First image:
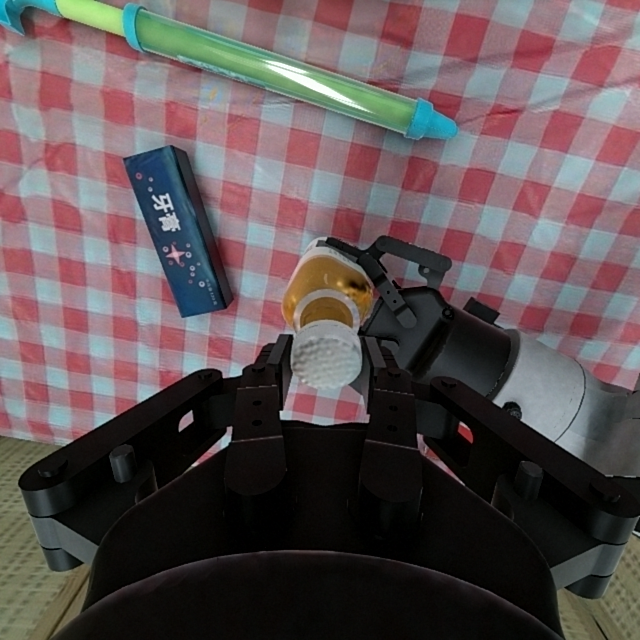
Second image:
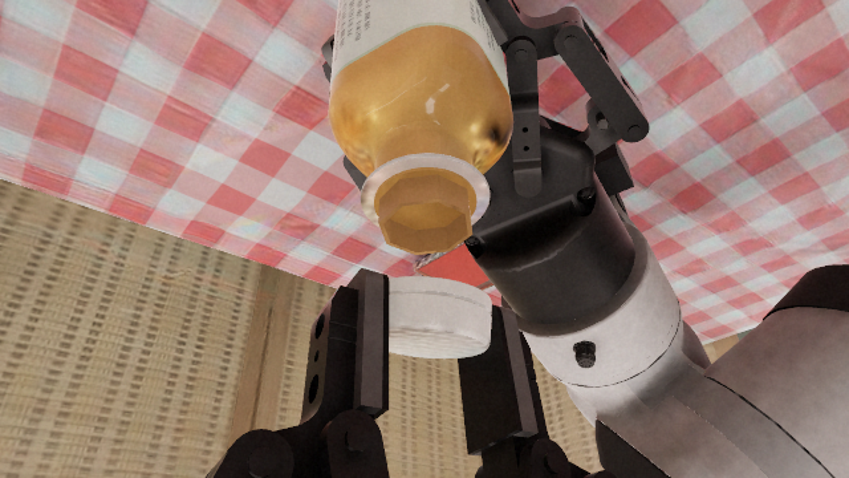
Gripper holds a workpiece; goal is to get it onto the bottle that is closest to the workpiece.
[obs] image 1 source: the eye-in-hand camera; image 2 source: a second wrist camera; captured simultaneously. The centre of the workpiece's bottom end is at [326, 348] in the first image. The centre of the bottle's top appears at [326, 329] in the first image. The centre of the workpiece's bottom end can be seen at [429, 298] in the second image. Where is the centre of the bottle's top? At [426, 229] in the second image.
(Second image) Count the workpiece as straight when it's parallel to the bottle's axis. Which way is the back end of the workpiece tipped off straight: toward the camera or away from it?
The back end is tipped away from the camera.
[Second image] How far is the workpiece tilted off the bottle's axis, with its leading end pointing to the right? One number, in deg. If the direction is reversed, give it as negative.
+6
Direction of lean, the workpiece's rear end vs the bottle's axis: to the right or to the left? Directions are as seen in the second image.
left
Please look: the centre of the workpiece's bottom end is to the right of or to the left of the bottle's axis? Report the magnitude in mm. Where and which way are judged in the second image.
right, 0.1 mm
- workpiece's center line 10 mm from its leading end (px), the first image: [326, 360]
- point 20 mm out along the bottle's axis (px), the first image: [326, 343]
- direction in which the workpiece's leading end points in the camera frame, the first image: [0.04, -0.55, 0.84]
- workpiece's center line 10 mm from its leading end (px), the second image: [426, 333]
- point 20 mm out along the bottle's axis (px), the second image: [428, 284]
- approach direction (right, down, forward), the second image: [-0.03, -0.82, 0.58]
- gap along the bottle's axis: 24.5 mm
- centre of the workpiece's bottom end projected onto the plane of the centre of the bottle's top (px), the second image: [426, 229]
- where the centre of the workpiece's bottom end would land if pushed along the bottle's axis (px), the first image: [326, 329]
